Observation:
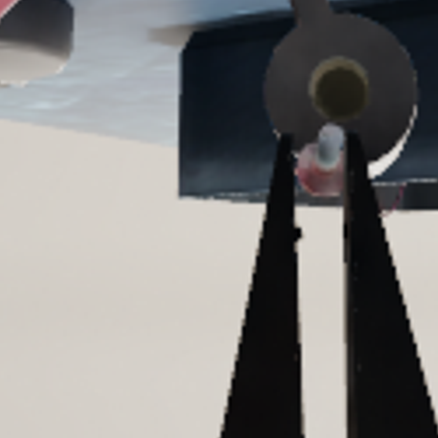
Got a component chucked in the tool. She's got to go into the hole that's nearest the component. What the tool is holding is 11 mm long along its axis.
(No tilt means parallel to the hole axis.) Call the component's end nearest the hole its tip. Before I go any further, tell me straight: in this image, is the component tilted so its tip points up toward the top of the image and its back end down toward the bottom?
No
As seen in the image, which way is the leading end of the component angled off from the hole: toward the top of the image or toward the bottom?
bottom
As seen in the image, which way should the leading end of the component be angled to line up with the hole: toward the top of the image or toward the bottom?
top
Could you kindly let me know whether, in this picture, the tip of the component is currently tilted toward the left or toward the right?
The tip is tilted toward the left.
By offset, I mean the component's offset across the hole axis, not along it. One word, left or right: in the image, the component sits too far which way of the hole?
left
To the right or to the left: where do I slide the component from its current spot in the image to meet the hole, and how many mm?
To the right, 2.2 mm
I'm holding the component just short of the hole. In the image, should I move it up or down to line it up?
up
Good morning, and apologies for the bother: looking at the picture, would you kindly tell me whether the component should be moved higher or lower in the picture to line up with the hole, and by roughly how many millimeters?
Higher, by 9.3 mm
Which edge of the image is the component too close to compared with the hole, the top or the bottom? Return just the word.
bottom
